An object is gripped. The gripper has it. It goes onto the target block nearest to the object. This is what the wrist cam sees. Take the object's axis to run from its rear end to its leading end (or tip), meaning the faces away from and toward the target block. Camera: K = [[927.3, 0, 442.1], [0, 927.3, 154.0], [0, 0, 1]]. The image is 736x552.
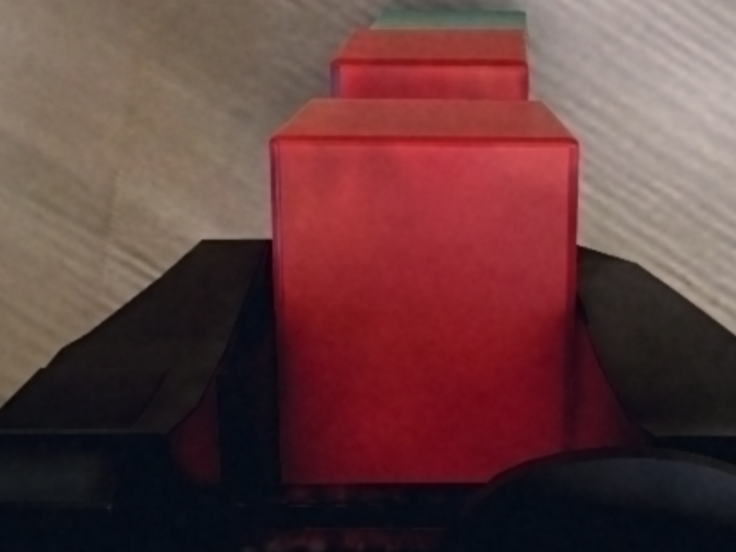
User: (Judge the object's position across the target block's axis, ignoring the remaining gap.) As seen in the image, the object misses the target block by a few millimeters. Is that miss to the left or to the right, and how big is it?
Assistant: To the right, 1.8 mm

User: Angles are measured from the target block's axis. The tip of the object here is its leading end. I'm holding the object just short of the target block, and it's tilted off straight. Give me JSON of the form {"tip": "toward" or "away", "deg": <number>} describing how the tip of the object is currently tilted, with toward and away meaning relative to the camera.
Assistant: {"tip": "away", "deg": 6.5}

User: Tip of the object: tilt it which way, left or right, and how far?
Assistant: 2.9° to the right
